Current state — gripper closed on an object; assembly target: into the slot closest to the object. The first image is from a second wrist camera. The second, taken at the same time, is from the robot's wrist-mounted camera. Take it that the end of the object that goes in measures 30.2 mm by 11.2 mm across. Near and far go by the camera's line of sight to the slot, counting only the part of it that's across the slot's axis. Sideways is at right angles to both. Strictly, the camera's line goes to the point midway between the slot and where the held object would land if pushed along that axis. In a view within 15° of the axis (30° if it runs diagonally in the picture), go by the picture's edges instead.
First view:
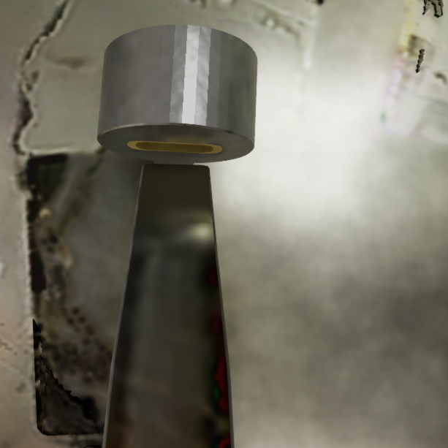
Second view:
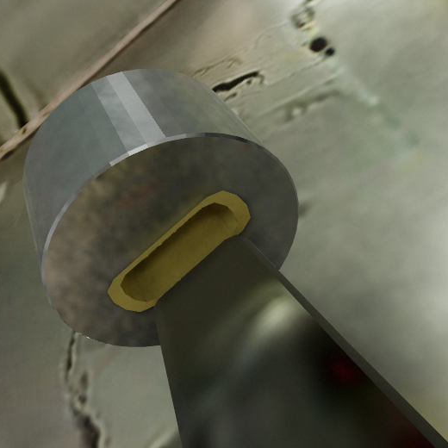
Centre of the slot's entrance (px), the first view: [174, 147]
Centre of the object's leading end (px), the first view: [175, 168]
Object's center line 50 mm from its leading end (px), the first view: [172, 292]
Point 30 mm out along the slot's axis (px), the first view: [169, 220]
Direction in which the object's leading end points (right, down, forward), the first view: [0.05, -0.96, 0.27]
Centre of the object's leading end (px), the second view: [205, 281]
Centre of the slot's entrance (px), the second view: [179, 254]
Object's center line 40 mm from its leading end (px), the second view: [279, 423]
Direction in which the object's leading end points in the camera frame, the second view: [-0.26, -0.45, 0.85]
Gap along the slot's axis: 7.9 mm
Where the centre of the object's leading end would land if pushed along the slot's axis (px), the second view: [192, 259]
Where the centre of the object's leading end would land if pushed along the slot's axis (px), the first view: [176, 149]
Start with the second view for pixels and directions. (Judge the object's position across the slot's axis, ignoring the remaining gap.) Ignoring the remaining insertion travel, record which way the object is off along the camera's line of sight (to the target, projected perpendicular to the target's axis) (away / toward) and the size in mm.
Away, 3.6 mm
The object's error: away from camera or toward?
Away from the camera.
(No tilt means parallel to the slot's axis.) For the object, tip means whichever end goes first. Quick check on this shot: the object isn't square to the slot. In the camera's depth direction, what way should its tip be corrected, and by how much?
Toward the camera, 9°
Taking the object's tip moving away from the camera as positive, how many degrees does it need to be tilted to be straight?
-9°
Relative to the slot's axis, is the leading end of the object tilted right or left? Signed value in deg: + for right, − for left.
1
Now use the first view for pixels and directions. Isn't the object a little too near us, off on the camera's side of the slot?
No
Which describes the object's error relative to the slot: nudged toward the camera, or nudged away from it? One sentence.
It's nudged away from the camera.
